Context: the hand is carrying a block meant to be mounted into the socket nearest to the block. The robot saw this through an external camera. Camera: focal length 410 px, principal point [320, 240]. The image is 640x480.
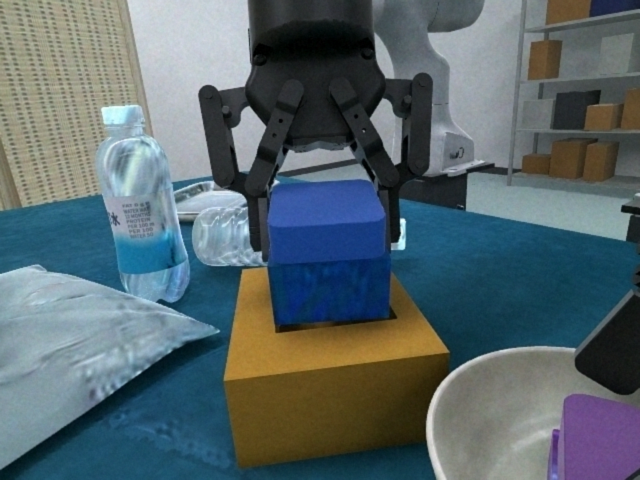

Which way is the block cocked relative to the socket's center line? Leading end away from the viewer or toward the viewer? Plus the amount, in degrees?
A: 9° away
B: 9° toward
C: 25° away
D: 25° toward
A

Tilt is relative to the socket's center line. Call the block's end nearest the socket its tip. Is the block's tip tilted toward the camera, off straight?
No.

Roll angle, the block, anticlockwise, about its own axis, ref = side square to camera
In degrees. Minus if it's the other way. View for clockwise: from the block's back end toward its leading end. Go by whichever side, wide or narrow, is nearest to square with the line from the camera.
+2

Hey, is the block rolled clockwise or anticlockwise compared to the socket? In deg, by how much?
5° clockwise
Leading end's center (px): [328, 287]
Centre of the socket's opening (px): [329, 298]
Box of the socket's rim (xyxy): [274, 271, 398, 333]
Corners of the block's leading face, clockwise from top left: [279, 264], [371, 258], [389, 317], [274, 325]
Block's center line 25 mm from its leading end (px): [326, 252]
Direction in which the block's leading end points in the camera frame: [0.05, 0.88, 0.48]
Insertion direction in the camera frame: [0.07, 0.94, 0.32]
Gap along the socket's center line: 6 mm
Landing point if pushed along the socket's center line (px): [329, 297]
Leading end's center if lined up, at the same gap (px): [328, 288]
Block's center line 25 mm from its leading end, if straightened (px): [325, 249]
